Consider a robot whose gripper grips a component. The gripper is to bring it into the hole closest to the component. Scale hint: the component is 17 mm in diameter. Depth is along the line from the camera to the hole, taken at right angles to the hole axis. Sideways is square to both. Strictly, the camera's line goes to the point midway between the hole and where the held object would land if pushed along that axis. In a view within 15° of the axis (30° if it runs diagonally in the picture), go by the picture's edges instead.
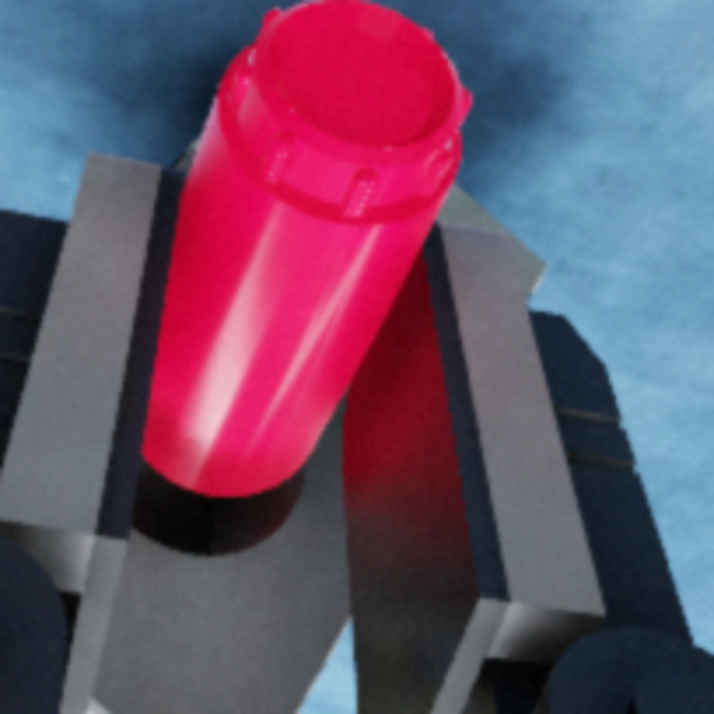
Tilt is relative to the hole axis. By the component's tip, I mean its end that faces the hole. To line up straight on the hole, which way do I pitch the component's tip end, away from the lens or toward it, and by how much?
Toward the lens, 8°
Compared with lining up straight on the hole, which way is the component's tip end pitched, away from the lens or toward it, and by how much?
Away from the lens, 8°
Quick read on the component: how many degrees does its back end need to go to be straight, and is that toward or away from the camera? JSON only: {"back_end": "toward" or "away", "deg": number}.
{"back_end": "away", "deg": 8}
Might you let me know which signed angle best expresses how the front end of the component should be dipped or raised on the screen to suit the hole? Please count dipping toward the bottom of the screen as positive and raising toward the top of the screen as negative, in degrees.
-12°
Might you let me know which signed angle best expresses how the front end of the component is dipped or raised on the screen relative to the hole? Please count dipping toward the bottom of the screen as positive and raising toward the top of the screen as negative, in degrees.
+12°
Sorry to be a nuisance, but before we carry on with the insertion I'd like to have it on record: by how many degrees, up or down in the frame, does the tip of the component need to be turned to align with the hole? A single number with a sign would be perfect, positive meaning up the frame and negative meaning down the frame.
+12°
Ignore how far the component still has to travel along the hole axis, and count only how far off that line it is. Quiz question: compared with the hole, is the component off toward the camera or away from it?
Away from it
